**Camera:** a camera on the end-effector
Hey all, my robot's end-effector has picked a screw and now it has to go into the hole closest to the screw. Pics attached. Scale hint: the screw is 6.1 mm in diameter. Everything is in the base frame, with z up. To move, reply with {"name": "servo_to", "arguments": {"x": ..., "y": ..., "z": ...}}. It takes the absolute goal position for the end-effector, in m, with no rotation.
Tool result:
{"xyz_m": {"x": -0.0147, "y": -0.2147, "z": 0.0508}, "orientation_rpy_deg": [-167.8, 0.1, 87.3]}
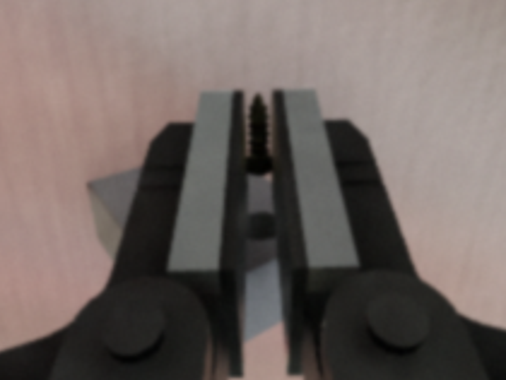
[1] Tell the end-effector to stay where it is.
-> {"name": "servo_to", "arguments": {"x": -0.0147, "y": -0.2147, "z": 0.0508}}
